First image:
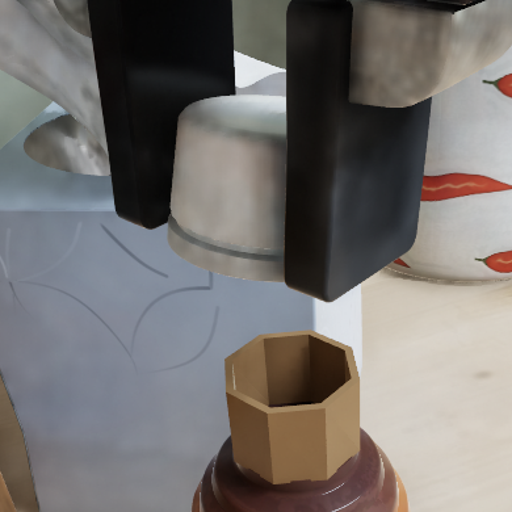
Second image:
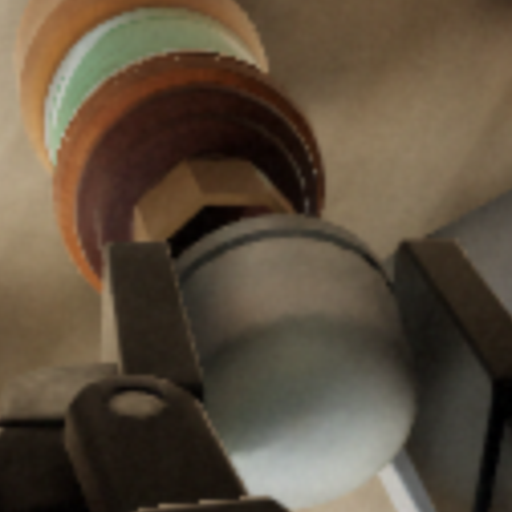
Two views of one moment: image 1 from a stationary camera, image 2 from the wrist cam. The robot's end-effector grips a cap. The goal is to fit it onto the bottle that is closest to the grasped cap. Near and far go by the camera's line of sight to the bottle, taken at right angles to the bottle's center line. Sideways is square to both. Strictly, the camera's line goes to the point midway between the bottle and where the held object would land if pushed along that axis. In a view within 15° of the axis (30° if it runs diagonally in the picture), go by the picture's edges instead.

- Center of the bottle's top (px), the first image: [290, 369]
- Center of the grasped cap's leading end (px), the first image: [266, 243]
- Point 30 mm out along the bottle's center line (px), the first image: [280, 212]
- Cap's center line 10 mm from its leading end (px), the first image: [271, 179]
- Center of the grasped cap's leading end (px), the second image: [270, 321]
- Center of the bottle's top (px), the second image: [231, 273]
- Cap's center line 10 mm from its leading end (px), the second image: [284, 371]
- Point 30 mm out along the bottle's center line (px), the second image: [276, 364]
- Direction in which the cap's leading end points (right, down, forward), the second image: [0.01, -0.47, 0.88]
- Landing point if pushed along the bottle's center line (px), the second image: [230, 245]
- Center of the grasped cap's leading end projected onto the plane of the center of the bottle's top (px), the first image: [276, 381]
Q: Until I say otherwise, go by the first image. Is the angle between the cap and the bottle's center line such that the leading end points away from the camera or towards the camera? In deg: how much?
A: Towards, 8°
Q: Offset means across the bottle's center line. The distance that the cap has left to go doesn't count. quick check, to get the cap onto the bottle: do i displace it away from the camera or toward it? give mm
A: away from the camera, 3 mm
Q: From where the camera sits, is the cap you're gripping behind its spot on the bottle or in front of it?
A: In front
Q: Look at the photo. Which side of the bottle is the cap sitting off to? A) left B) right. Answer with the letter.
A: A
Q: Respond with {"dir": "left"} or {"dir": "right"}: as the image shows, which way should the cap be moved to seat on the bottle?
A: {"dir": "right"}
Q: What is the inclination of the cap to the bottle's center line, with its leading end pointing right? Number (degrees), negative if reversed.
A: -9
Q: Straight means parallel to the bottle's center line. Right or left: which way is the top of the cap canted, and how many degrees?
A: Right, 9 degrees
